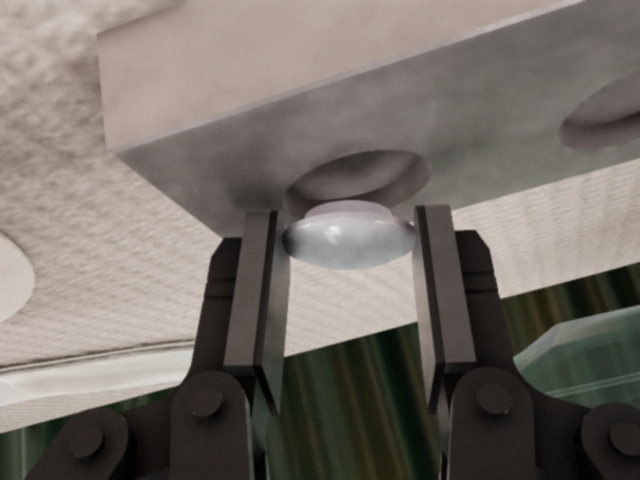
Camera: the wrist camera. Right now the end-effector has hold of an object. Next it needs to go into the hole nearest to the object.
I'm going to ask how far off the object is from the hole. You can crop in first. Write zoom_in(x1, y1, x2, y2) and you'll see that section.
zoom_in(160, 40, 470, 350)
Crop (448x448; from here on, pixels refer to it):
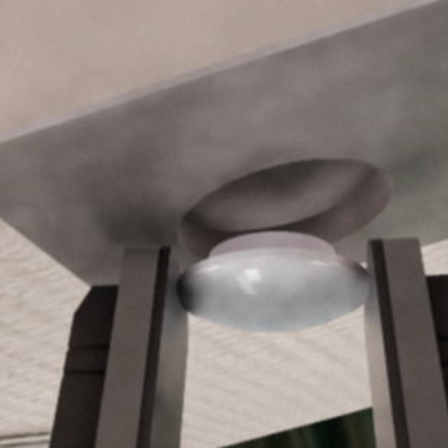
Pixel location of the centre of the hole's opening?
(285,216)
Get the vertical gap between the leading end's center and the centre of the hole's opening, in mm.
7.9
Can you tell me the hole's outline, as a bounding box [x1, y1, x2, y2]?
[177, 158, 392, 263]
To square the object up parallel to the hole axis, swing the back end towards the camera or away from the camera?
away
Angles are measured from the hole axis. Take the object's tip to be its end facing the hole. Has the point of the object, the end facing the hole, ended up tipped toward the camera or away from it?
Away from it
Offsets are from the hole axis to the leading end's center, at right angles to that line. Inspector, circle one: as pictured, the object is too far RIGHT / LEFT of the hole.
Left
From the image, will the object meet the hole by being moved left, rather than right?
No
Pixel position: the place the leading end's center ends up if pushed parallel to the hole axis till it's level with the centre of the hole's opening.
(260,211)
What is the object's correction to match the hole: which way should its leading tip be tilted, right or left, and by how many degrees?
Left, 10.7 degrees
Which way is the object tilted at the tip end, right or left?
Right
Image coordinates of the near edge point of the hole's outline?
(274,166)
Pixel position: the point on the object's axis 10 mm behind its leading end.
(273,320)
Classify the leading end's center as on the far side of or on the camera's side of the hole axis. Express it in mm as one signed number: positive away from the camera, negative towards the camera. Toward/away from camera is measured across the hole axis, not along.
-3.9
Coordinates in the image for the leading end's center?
(271,257)
